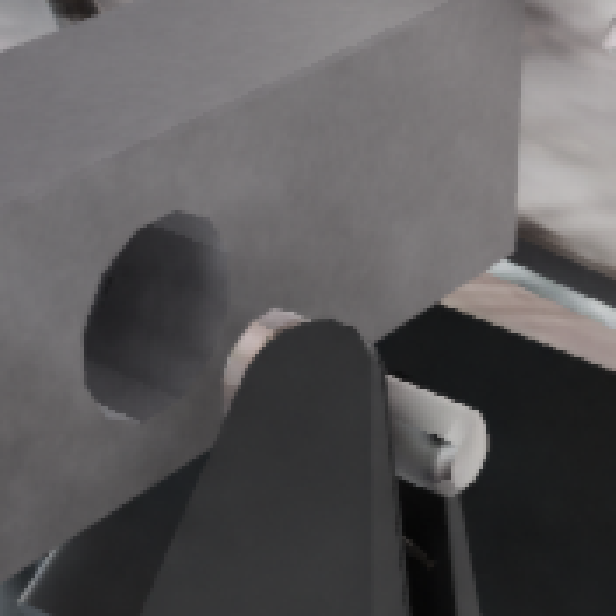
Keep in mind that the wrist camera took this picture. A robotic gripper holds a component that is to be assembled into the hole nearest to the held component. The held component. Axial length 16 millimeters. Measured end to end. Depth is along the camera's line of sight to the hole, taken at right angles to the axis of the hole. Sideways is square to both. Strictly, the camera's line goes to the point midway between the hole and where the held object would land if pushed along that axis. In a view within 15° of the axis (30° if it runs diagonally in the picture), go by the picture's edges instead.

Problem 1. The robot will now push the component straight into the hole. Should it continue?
Yes. It's lined up and straight, so slide it straight in.
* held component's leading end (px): (245, 363)
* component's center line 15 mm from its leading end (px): (457, 451)
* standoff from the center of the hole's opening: 5.9 mm
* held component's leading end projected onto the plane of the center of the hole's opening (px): (171, 332)
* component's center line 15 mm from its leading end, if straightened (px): (455, 449)
